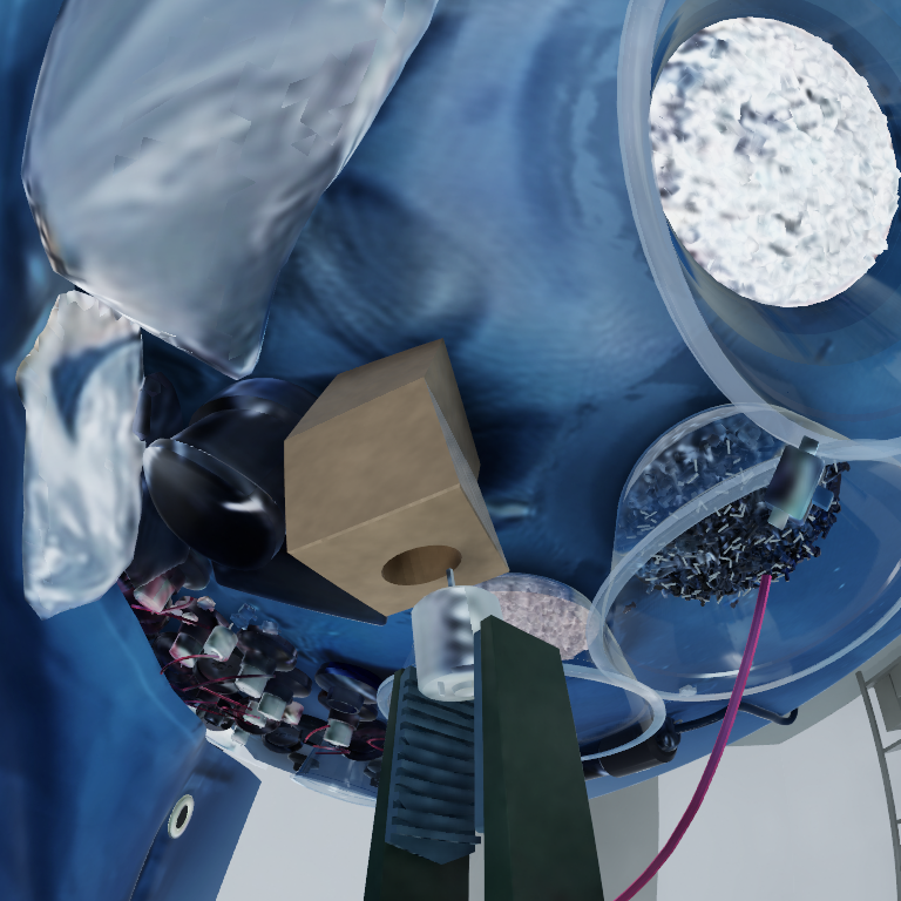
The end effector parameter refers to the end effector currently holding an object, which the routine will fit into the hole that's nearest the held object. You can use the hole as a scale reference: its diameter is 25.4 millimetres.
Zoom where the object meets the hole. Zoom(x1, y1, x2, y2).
zoom(310, 490, 690, 870)
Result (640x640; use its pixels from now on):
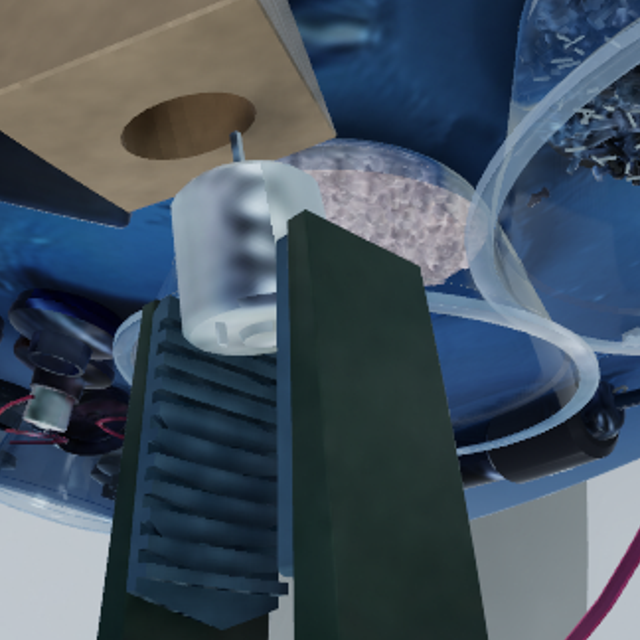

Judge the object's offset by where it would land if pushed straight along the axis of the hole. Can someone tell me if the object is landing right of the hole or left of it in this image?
It's landing right of it.

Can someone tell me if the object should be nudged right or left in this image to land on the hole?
It should be nudged left.

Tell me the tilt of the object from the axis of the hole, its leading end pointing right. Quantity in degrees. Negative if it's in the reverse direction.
6.2

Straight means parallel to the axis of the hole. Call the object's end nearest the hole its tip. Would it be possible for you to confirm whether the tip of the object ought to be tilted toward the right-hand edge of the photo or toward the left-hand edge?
It ought to be tilted toward the left-hand edge.

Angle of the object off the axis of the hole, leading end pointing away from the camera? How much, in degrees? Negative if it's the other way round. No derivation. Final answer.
9.9

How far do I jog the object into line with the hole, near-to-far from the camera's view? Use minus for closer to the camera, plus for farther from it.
+7 mm

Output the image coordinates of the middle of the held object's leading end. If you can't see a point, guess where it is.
(235, 134)

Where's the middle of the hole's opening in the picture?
(189, 128)

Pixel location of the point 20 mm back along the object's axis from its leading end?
(251, 236)

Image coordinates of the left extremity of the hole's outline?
(121, 145)

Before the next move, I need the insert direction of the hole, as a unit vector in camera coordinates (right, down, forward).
[-0.25, -0.73, 0.64]

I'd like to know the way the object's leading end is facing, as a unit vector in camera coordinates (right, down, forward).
[-0.13, -0.63, 0.77]

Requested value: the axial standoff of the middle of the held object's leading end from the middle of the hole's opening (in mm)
7

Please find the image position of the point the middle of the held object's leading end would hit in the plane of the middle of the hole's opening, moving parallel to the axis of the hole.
(225, 100)

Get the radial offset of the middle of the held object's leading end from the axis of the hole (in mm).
10
